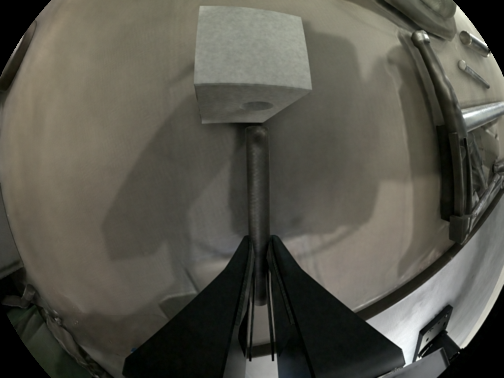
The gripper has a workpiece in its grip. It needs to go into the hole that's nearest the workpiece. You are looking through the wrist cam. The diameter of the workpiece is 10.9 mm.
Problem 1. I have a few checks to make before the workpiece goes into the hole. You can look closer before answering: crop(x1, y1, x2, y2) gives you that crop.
crop(190, 50, 330, 190)
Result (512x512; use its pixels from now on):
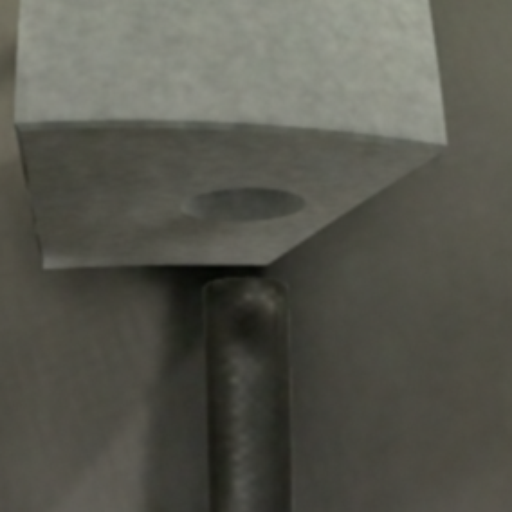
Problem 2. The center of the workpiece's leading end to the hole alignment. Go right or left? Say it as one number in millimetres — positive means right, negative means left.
0
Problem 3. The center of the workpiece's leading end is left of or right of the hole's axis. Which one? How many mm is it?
0 mm
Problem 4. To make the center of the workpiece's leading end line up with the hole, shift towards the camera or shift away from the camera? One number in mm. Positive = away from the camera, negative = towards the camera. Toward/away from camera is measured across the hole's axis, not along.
-4
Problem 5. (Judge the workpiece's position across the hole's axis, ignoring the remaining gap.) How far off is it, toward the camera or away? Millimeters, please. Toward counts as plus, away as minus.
-4 mm
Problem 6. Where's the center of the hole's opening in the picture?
(243, 206)
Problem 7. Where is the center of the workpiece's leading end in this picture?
(245, 283)
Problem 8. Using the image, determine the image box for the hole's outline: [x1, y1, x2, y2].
[180, 188, 306, 221]
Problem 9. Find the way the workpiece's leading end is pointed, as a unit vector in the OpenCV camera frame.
[-0.03, -0.99, -0.15]
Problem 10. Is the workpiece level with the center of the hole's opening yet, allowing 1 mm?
No
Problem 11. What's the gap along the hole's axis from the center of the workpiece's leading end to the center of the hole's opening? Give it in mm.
9 mm
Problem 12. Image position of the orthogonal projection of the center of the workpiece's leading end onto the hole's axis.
(246, 277)
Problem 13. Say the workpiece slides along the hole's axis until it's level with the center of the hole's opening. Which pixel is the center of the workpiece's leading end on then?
(242, 215)
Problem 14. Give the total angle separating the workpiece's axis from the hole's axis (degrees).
1 degree
